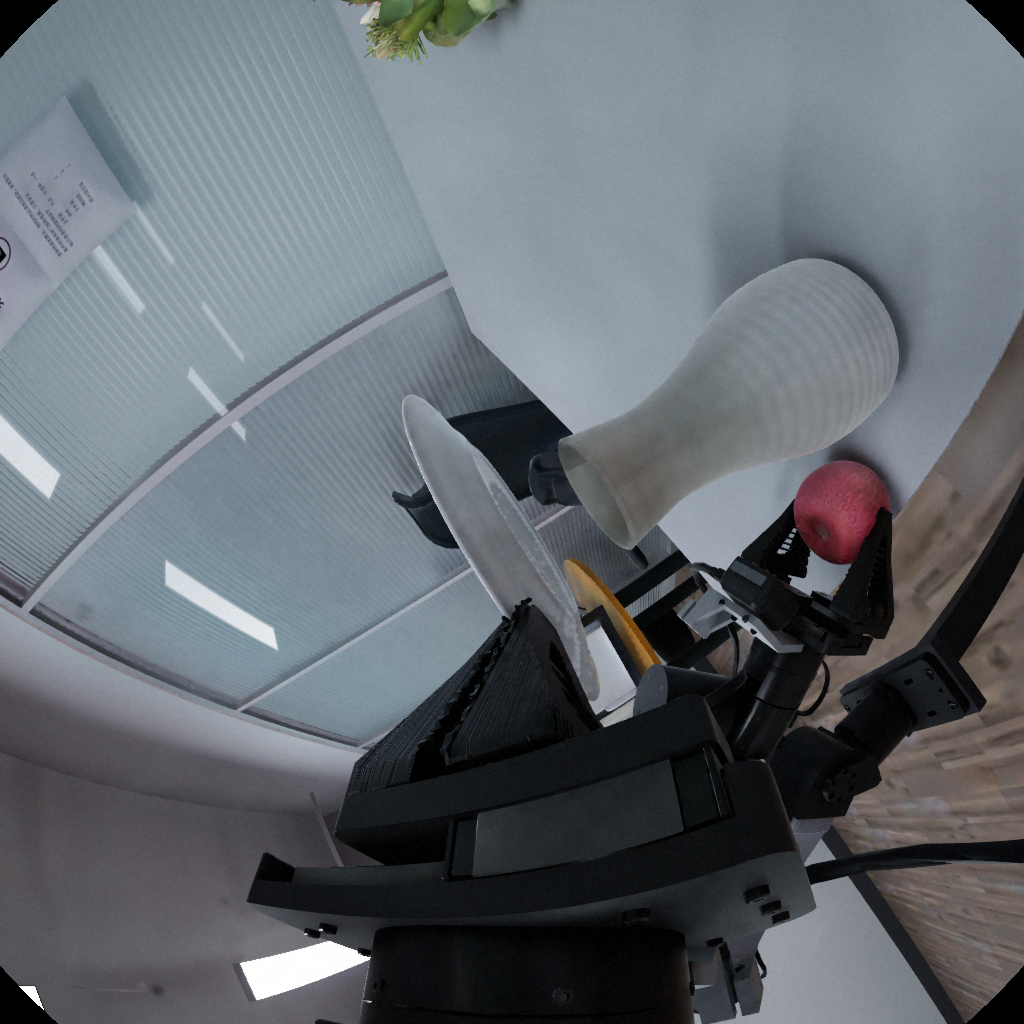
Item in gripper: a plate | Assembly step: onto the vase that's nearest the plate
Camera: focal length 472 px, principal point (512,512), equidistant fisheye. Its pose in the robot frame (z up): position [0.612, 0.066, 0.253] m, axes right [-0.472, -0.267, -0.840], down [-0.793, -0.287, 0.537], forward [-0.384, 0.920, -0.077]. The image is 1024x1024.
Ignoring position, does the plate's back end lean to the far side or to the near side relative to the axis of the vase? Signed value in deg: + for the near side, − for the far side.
-10

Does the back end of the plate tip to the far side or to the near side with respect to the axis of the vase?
Far side

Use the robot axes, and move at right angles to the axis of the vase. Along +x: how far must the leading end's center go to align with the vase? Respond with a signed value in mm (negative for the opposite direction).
-1.8

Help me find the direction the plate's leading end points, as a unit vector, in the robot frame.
[0.06, -0.17, -0.98]

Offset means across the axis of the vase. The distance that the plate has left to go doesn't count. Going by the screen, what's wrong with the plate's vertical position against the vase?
It's high

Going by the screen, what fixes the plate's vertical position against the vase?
Bring it lower

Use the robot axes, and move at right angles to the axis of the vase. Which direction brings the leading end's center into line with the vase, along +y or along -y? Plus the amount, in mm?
-y, 2.3 mm

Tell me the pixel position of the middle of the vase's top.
(593,495)

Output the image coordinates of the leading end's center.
(527,532)

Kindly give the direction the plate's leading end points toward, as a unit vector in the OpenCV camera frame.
[0.84, -0.53, -0.11]

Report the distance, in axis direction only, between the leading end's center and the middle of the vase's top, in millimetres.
33.9 mm

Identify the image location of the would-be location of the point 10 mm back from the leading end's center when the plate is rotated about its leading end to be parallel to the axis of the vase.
(508,544)

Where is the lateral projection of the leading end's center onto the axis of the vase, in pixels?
(530,536)

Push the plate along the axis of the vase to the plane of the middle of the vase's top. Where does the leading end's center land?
(589,491)

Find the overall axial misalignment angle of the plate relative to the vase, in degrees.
11 deg
